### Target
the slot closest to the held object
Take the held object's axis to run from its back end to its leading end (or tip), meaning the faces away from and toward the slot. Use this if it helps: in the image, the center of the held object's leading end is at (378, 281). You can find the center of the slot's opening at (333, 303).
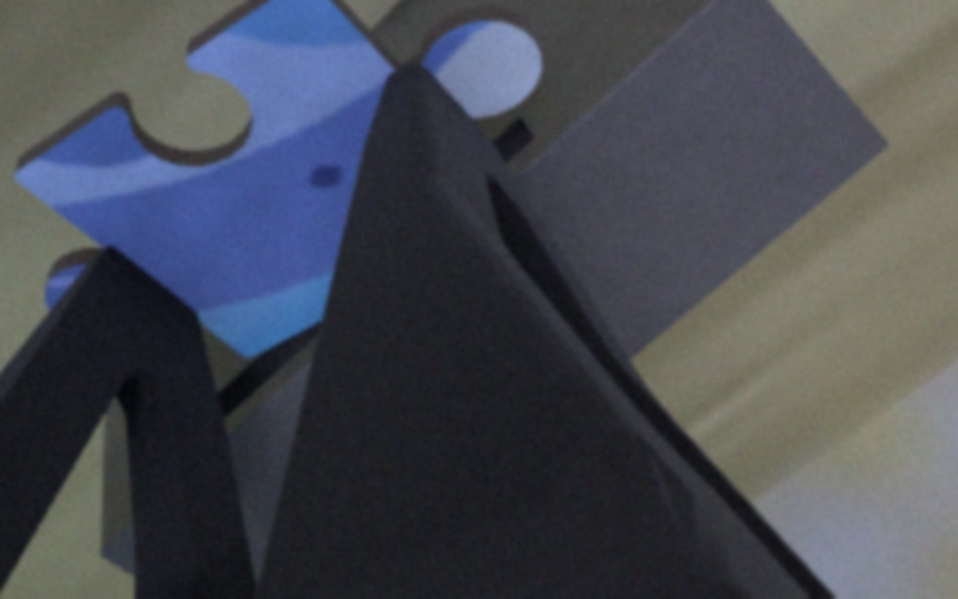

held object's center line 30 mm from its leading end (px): (211, 130)
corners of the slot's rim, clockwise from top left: (158, 447), (520, 116), (535, 137), (159, 478)
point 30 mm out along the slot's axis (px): (162, 165)
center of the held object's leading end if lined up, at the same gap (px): (306, 281)
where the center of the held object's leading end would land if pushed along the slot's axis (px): (407, 306)
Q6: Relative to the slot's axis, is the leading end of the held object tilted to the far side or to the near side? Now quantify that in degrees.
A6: far side, 9°
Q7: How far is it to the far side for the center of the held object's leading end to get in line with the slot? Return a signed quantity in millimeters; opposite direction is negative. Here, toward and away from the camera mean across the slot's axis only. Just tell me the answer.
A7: +14.8
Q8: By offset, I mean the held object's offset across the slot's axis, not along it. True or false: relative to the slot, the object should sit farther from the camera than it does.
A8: True
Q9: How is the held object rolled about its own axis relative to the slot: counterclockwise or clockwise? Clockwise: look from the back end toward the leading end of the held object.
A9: clockwise
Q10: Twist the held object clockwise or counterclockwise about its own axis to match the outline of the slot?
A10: counterclockwise
